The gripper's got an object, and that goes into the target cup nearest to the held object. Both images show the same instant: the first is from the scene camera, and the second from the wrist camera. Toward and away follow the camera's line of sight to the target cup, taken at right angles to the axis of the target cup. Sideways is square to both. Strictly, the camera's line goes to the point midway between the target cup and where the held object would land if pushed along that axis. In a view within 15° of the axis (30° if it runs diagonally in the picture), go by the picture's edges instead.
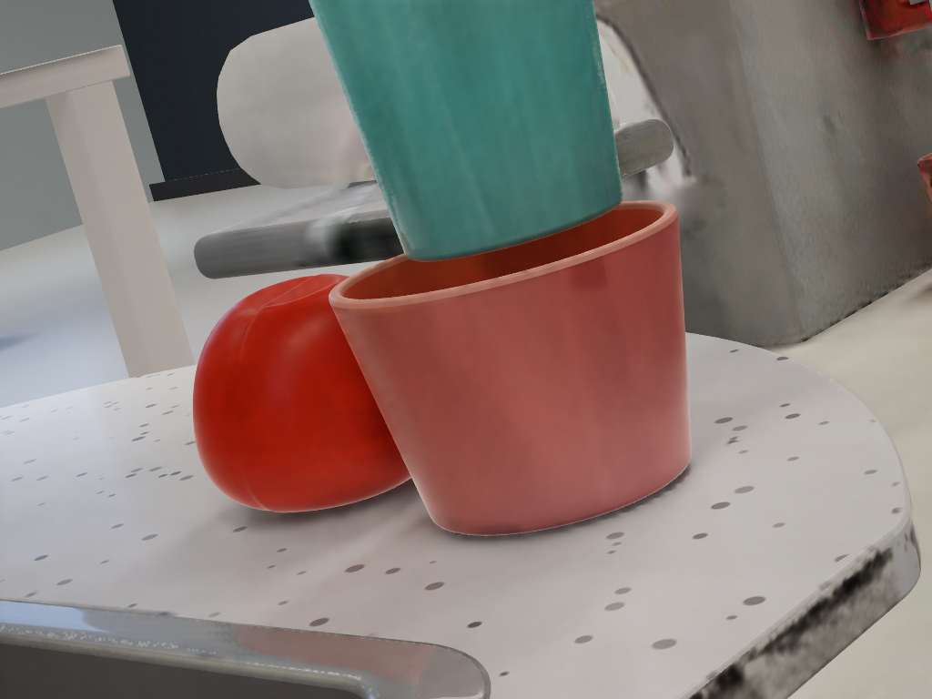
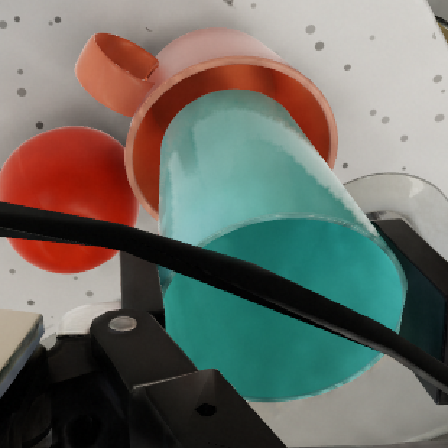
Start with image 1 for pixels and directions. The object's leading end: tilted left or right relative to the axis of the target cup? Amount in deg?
Right, 1 degree
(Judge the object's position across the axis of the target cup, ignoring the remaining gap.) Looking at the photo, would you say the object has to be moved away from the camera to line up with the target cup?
No
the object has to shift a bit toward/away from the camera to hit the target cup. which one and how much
toward, 1.9 mm
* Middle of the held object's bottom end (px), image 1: (515, 230)
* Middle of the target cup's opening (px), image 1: (500, 248)
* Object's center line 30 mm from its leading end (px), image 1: (467, 50)
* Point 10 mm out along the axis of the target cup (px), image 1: (485, 188)
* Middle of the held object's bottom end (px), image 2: (229, 149)
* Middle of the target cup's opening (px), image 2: (231, 156)
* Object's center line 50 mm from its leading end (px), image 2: (264, 267)
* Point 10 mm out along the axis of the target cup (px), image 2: (237, 175)
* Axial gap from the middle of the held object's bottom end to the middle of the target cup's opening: 2.0 mm
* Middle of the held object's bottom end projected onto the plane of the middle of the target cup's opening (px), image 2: (228, 145)
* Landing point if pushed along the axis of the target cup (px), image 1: (518, 242)
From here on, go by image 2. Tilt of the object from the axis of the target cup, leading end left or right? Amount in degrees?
Right, 1 degree
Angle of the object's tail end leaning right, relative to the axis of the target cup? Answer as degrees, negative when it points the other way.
-1
